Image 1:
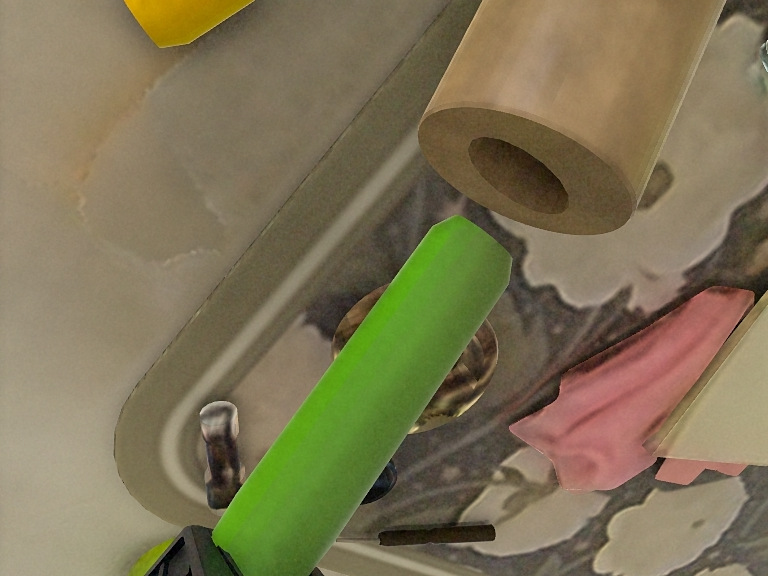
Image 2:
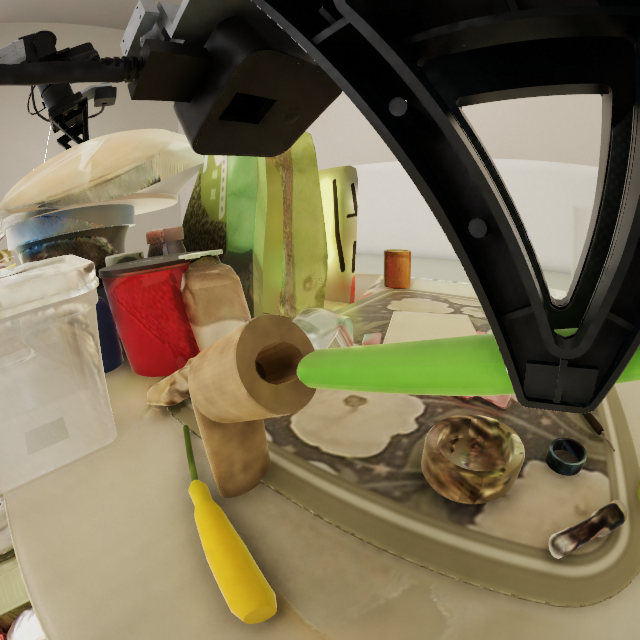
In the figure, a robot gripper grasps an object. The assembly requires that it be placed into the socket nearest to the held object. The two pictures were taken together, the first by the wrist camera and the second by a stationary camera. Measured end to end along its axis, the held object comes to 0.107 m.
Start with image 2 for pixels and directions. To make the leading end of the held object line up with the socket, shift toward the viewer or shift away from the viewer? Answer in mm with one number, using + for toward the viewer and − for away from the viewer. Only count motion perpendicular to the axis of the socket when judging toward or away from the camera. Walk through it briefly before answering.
Image 2: leading end at (311, 368), socket at (281, 362)
Image 1: leading end at (484, 237), socket at (518, 178)
Let g be the gap along the axis, d the offset away from image 2's camera, and s the offset downward in image 2
s ≈ 4.4 mm
In image 2 it looks 7.5 mm out along the axis: 0.63 g + 0.78 d - 0.03 s = 7.5
In image 1 it looks 9.3 mm out along the axis: 0.91 g + 0.3 d + 0.28 s = 9.3
Solving: g = 7.7 mm, d = 3.6 mm
So: 3.6
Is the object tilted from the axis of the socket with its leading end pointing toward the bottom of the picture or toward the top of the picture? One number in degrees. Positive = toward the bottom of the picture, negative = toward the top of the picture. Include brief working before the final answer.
Leading end at (311, 368)
30 mm back along its center line: (408, 367)
If it were straight, that would be at (401, 337)
The difference has a component of 30.1 px toward the bottom of the picture
At about 4.46 px/mm, that's 30.1 / 4.46 = 6.7 mm
Its tail end leans asin(6.7 / 30) = 13° that way, so its leading end points toward the top of the picture
So: -13
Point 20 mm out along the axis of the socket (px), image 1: (455, 310)
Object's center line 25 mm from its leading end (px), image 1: (382, 382)
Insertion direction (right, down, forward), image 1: [0.44, -0.88, 0.17]
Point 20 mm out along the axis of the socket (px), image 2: (329, 344)
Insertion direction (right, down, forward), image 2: [-0.68, 0.32, 0.66]
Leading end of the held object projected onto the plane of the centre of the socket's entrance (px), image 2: (294, 373)
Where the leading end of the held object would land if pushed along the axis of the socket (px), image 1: (506, 191)
